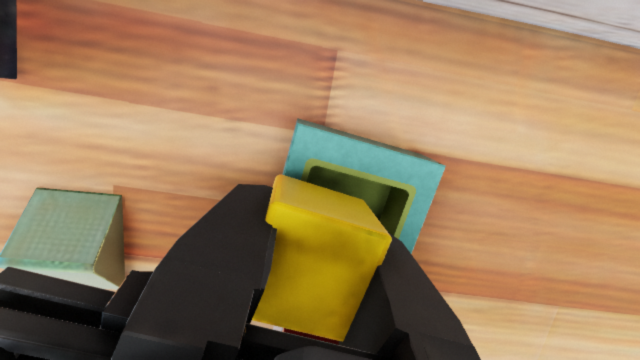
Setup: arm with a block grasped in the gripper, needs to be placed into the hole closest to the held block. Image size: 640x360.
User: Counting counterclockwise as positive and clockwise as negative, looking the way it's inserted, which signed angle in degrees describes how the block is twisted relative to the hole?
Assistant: -3°
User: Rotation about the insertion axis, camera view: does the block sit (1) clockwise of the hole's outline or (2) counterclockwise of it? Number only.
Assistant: 1
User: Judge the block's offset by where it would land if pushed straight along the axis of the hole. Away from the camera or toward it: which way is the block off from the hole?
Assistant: toward
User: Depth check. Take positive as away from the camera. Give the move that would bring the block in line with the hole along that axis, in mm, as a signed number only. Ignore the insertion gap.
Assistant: +3.1
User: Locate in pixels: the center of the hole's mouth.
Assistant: (346,226)
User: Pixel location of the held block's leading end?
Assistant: (307,229)
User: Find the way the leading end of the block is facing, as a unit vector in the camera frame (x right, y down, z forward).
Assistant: [-0.09, -0.23, 0.97]
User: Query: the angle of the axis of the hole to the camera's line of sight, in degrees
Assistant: 25°
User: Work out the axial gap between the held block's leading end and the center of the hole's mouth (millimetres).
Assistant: 3.0 mm
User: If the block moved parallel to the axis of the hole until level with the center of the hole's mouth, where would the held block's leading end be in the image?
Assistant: (307,225)
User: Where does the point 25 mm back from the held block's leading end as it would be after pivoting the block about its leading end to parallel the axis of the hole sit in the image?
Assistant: (310,271)
